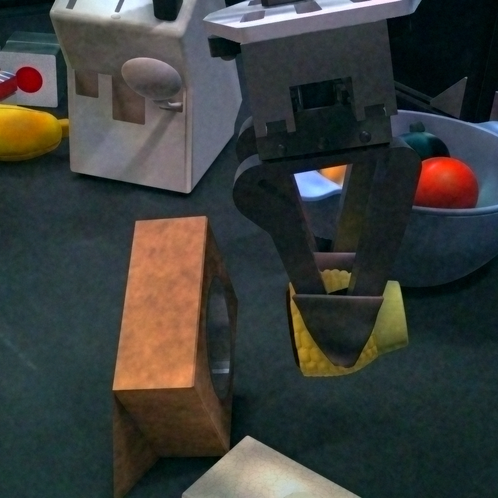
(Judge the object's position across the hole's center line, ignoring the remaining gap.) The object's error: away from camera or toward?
Toward the camera.
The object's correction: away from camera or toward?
Away from the camera.
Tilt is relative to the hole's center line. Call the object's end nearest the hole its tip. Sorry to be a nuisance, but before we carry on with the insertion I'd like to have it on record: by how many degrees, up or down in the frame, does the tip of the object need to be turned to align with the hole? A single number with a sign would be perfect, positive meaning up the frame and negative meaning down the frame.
+5.0°
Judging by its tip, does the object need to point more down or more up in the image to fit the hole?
up
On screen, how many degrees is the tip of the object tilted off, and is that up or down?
5.0°, down
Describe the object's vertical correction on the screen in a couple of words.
Move it down
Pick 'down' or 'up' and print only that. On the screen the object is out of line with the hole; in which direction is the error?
up
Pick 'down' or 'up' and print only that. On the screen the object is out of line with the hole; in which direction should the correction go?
down
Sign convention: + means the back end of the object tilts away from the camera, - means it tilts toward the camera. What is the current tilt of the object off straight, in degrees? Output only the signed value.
+2.9
